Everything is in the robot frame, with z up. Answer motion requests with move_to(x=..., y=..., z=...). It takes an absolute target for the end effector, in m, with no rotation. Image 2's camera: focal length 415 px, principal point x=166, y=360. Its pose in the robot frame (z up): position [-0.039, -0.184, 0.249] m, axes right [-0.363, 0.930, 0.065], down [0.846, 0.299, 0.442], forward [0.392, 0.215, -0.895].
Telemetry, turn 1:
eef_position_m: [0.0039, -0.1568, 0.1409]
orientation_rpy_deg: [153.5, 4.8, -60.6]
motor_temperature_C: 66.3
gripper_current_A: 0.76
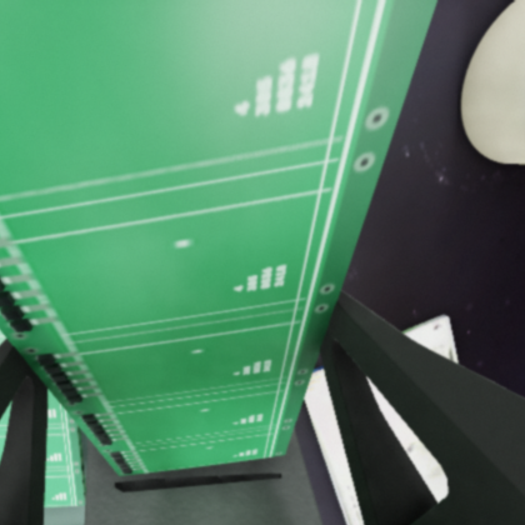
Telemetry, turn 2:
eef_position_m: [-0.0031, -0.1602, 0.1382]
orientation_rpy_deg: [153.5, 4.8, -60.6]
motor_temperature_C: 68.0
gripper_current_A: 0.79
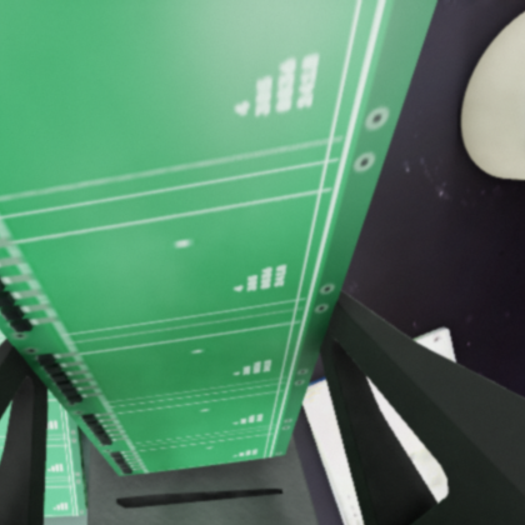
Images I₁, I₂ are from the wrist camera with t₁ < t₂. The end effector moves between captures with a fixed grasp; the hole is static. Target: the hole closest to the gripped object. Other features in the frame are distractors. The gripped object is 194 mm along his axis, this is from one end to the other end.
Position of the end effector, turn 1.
[0.0039, -0.1568, 0.1409]
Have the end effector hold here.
move_to(x=-0.0031, y=-0.1602, z=0.1382)
